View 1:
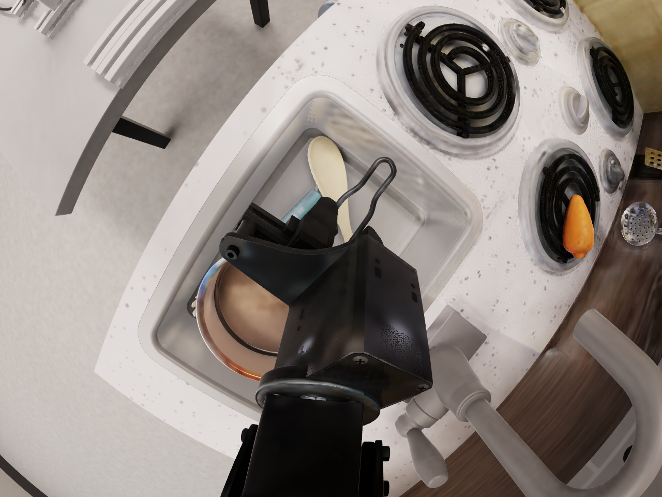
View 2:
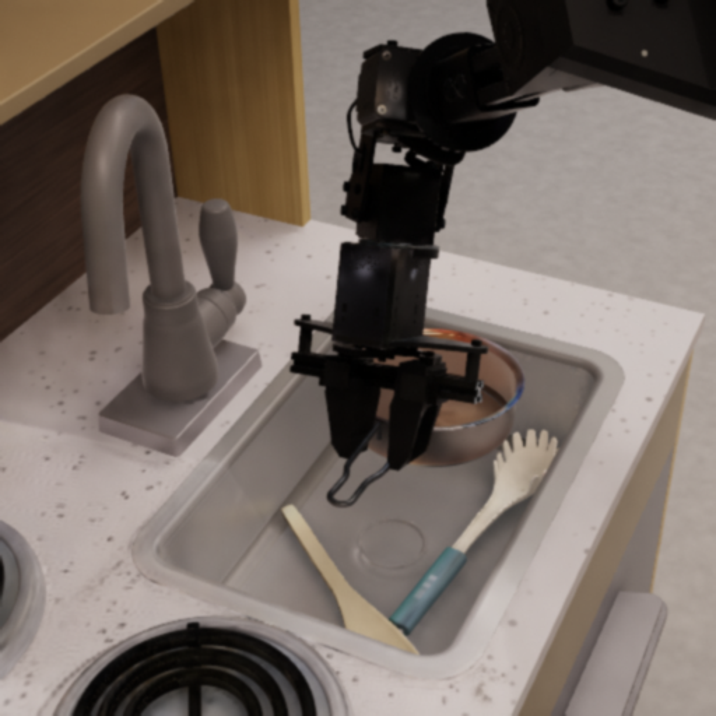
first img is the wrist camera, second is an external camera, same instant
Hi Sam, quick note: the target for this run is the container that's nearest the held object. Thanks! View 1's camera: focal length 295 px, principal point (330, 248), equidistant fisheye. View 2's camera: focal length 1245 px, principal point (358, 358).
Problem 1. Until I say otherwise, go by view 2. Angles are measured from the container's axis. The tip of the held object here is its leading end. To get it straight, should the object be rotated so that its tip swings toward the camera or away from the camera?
Away from the camera
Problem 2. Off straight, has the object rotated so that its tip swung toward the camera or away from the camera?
Toward the camera
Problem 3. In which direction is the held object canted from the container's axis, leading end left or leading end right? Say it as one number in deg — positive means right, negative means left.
0
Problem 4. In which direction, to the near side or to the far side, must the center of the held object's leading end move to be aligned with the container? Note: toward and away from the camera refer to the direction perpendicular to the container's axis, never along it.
near side
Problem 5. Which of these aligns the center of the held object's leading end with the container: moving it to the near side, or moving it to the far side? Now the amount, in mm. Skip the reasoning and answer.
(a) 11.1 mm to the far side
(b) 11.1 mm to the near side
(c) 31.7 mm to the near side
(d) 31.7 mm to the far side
b
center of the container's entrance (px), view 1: (307, 285)
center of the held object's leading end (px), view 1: (277, 301)
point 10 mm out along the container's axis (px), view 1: (308, 290)
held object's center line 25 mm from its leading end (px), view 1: (274, 318)
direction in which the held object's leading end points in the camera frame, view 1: [-0.09, -0.26, 0.96]
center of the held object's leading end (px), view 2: (430, 421)
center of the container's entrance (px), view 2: (394, 452)
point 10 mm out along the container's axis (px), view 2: (394, 438)
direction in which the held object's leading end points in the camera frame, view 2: [0.01, 0.85, 0.53]
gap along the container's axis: 12.9 mm
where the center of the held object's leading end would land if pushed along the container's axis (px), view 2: (430, 439)
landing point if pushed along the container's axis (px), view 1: (278, 295)
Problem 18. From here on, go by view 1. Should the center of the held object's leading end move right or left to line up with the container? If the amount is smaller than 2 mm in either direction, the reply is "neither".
right
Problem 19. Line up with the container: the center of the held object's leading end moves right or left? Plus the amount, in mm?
right, 21.0 mm
